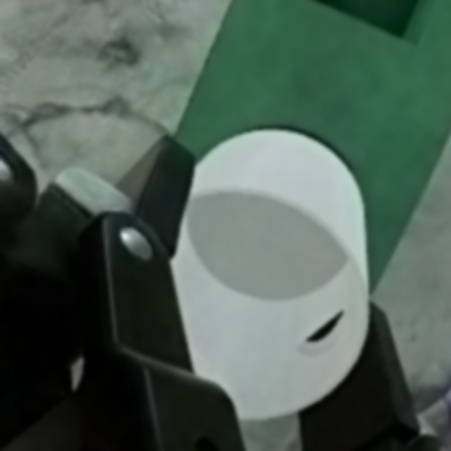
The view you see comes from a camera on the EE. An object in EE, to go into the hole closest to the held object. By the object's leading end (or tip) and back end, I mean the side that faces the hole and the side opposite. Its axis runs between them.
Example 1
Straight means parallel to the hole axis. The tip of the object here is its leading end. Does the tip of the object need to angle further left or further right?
Further left
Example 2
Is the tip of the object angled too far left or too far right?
Too far right
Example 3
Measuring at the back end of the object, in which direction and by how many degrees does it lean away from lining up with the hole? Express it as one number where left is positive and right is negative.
+4°
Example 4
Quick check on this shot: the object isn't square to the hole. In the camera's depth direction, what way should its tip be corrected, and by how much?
Away from the camera, 5°
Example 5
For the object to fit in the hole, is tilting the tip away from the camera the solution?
Yes
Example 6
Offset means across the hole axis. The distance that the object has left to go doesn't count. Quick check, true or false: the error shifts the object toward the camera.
True
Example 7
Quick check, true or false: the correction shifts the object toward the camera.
False
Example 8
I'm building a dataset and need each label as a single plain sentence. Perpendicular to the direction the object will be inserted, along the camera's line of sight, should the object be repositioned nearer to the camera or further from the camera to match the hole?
It should be repositioned further from the camera.
